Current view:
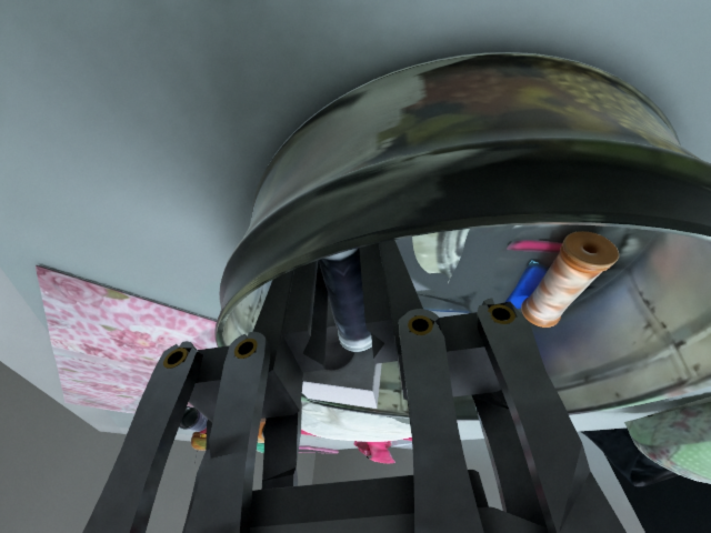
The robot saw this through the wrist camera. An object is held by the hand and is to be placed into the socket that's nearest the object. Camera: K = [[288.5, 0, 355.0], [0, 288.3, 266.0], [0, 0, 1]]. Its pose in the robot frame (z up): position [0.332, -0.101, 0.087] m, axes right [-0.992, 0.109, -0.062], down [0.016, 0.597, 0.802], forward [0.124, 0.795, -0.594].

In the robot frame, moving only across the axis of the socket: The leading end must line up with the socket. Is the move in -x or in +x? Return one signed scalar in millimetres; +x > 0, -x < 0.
14
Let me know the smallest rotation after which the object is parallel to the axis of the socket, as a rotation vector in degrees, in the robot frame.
[-18, 0, -5]
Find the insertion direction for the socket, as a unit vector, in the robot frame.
[0.00, 1.00, 0.00]
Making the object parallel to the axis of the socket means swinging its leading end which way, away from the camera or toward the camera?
away
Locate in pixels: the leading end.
[359, 336]
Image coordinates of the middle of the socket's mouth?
[333, 347]
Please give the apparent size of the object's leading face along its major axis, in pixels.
40 px
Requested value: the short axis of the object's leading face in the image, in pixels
30 px
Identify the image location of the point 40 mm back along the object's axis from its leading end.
[344, 272]
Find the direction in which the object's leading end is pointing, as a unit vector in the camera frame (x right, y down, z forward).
[0.17, 0.81, 0.57]
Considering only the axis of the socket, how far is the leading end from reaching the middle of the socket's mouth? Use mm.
5 mm
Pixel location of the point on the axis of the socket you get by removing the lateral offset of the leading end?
[331, 343]
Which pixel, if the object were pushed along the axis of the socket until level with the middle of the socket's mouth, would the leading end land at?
[360, 339]
